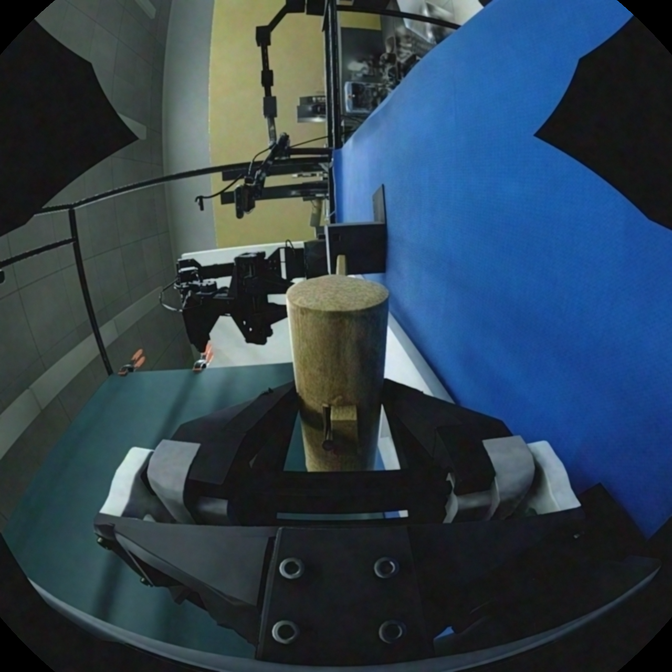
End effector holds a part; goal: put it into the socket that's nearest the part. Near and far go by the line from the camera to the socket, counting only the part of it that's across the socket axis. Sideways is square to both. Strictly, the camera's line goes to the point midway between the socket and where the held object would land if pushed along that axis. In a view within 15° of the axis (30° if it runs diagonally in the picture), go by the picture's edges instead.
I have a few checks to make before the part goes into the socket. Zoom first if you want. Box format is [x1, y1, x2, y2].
[280, 220, 380, 320]
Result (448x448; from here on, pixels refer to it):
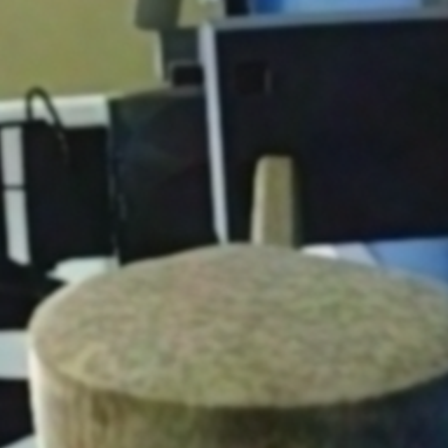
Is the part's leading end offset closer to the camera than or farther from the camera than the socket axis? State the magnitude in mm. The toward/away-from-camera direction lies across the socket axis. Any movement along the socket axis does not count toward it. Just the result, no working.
Closer, 2.2 mm
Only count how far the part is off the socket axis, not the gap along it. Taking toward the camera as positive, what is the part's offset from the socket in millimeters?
2.2 mm
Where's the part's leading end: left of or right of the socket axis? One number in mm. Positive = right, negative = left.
6.5
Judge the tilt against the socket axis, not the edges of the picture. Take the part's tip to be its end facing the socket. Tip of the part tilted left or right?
Right
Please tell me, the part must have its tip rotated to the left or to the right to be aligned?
To the left.
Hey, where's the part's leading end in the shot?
(279, 182)
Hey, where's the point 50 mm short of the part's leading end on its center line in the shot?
(279, 228)
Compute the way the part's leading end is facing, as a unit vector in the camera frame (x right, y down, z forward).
[0.02, -0.48, 0.88]
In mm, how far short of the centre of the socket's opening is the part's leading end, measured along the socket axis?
Hard to tell from this far: roughly 1 to 43 mm. A closer look would help.
